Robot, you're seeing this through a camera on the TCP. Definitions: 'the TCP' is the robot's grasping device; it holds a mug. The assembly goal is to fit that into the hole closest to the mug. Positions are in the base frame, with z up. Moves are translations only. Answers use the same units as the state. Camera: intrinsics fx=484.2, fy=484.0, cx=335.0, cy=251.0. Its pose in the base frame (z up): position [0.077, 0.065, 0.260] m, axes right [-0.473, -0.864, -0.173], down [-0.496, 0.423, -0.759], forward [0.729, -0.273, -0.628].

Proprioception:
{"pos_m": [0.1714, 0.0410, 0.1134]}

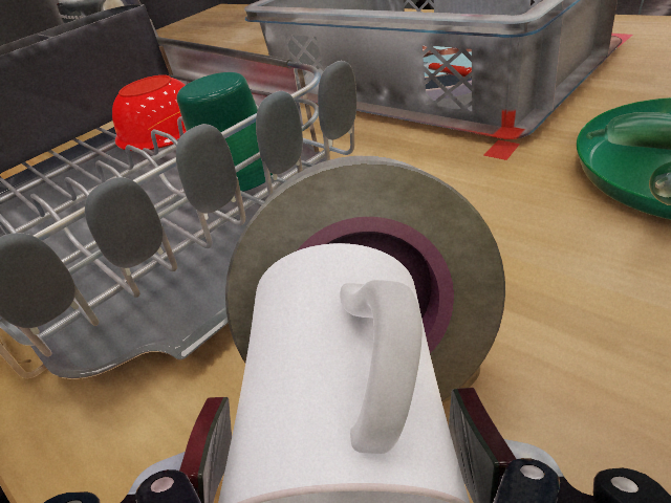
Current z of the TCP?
0.1134 m

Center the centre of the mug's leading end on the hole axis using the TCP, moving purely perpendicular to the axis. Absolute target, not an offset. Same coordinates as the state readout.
[0.1620, 0.0320, 0.1017]

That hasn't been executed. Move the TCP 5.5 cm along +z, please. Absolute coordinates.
[0.1714, 0.0410, 0.1684]
